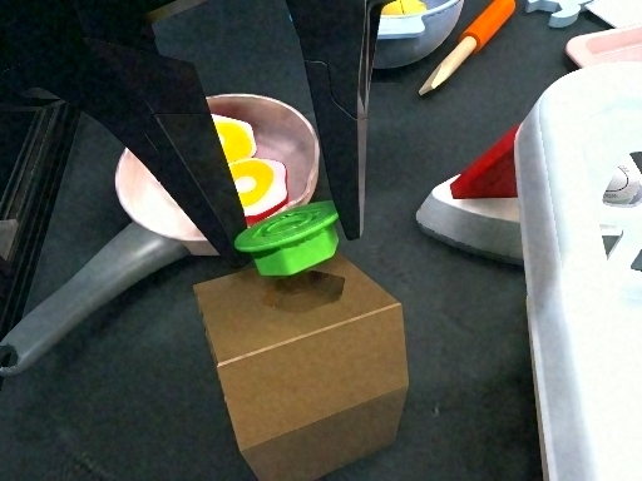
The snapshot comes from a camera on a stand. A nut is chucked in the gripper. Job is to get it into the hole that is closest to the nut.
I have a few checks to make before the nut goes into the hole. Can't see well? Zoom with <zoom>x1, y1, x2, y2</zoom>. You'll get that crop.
<zoom>240, 190, 410, 360</zoom>
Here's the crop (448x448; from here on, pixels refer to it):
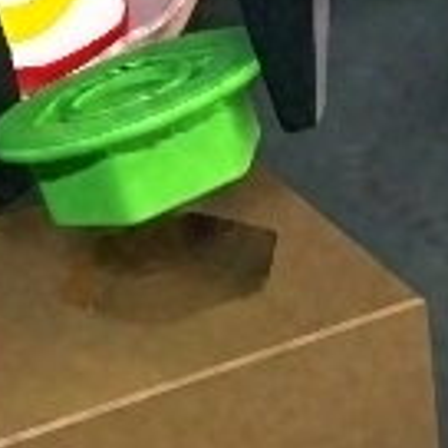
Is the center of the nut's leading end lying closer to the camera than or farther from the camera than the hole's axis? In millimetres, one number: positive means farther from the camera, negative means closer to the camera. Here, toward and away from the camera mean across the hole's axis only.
-1.6
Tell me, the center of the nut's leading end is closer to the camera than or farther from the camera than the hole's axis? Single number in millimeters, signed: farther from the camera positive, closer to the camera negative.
-1.6
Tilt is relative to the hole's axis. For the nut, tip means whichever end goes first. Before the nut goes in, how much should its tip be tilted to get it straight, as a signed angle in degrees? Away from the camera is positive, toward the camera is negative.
+6°
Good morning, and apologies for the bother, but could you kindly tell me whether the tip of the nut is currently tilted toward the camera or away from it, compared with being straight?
Toward
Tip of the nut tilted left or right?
Right
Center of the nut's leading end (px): [159, 178]
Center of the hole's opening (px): [170, 264]
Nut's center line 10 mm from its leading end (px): [131, 101]
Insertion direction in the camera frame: [0.14, 0.92, 0.37]
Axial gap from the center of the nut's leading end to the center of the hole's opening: 12.2 mm
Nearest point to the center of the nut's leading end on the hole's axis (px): [154, 174]
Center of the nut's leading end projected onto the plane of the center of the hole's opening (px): [175, 270]
